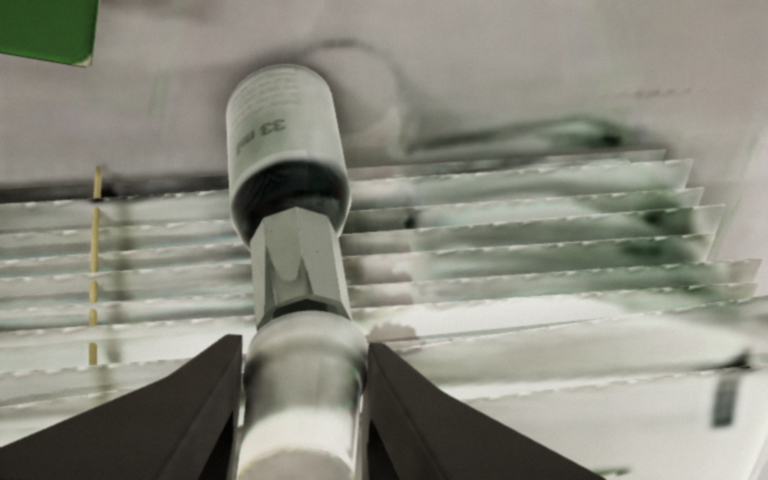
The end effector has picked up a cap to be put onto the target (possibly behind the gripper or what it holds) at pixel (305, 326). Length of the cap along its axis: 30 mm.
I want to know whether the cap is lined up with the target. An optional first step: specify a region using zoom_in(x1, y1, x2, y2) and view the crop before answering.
zoom_in(160, 210, 430, 480)
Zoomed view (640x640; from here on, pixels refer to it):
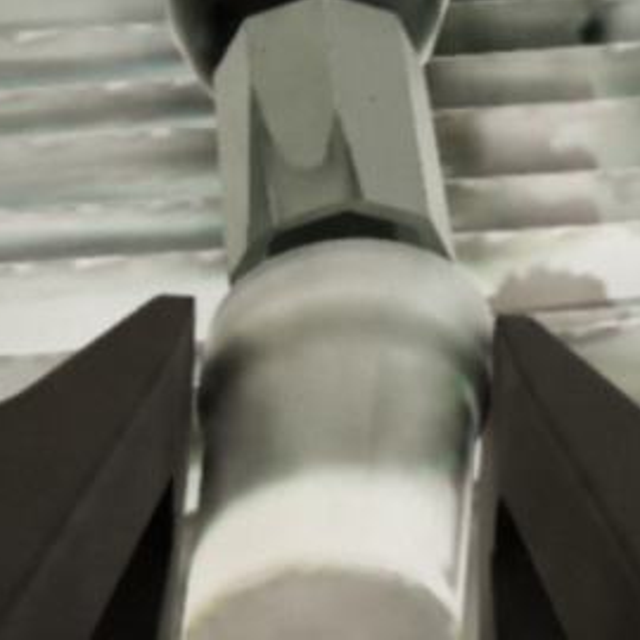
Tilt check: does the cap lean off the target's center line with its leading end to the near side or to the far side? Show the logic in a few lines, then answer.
Leading end at (350, 335)
20 mm back along its center line: (331, 538)
If it were straight, that would be at (380, 554)
The difference has a component of 18.8 px to the near side
At about 8.56 px/mm, that's 18.8 / 8.56 = 2.2 mm
Its tail end leans asin(2.2 / 20) = 6° that way, so its leading end points to the far side
Answer: far side
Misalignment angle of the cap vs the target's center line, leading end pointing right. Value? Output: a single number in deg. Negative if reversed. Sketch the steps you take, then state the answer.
Leading end at (350, 335)
20 mm back along its center line: (331, 538)
If it were straight, that would be at (380, 554)
The difference has a component of 45.9 px left
At about 14.62 px/mm, that's 45.9 / 14.62 = 3.1 mm
Its tail end leans asin(3.1 / 20) = 9° that way, so its leading end points right
Answer: 9
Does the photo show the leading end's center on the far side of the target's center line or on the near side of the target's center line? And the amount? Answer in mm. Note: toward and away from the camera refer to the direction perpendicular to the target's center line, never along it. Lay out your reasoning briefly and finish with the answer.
Leading end at (350, 335), target at (343, 277)
Gap along the axis ≈ 3.6 mm
Pushed straight on, it lands at (346, 300)
Its miss has a component of 23.0 px to the far side
Scale that way ≈ 8.73 px/mm
Offset = 23.0 / 8.73 = 2.6 mm
Answer: 2.6 mm to the far side
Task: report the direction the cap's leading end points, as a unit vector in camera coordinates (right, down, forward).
[0.00, -0.60, 0.80]
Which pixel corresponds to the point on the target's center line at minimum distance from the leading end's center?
(348, 312)
